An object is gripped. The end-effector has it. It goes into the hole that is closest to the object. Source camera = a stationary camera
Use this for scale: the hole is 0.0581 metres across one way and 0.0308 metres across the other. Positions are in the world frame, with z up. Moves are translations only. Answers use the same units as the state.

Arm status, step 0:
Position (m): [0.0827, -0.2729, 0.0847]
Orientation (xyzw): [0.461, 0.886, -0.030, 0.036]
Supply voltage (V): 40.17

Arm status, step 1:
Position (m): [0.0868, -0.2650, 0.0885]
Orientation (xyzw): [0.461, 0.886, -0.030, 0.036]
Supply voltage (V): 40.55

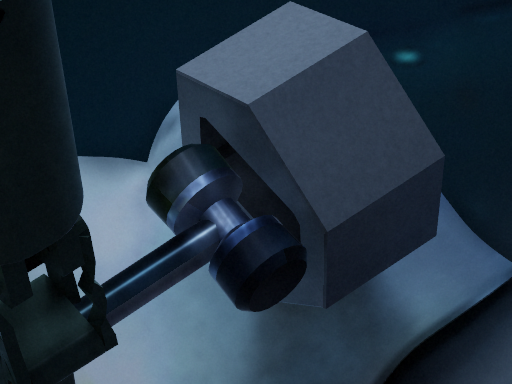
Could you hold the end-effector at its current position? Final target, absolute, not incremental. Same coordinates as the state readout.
[0.0868, -0.2650, 0.0885]
